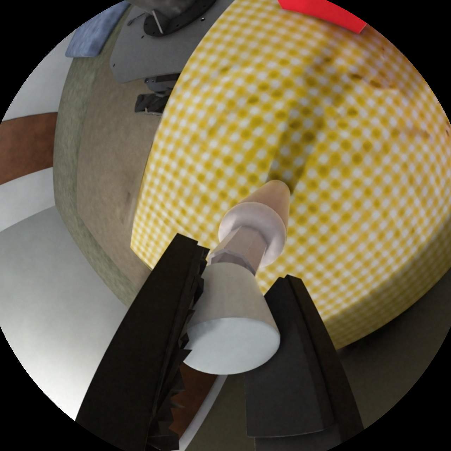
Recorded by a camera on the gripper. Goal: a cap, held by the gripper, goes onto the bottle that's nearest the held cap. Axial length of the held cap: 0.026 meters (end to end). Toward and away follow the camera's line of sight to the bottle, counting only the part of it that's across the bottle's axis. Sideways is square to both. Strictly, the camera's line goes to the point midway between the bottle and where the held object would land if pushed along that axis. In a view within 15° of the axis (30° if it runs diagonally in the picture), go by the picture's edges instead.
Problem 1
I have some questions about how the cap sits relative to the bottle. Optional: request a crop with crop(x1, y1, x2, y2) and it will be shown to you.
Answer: crop(130, 180, 310, 360)
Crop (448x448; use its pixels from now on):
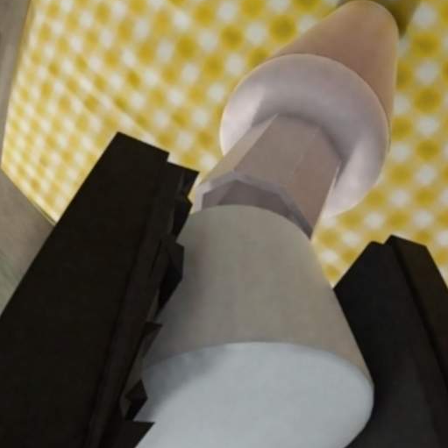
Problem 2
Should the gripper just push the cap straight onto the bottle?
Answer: Not yet. Tilt the cap's back end 19° left and 21° farther from the camera, pivoting on its leading end. Move the cap 0.002 m left and 0.003 m closer to the camera. Then push it straight on.
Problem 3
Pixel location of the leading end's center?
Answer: [231, 283]
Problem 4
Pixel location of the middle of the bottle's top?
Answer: [247, 229]
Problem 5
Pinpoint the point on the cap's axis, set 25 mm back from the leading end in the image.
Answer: [245, 424]
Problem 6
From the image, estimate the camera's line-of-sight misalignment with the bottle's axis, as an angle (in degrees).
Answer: 44°
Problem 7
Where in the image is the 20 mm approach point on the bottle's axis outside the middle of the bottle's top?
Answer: [187, 322]
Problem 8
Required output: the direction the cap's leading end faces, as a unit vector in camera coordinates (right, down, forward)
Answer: [-0.06, -0.22, 0.97]
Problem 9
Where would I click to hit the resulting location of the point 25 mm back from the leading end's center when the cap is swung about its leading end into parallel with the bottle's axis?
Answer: [142, 424]
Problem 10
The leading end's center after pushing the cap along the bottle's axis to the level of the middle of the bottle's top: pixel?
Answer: [252, 247]
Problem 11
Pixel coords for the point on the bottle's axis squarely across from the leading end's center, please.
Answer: [225, 264]
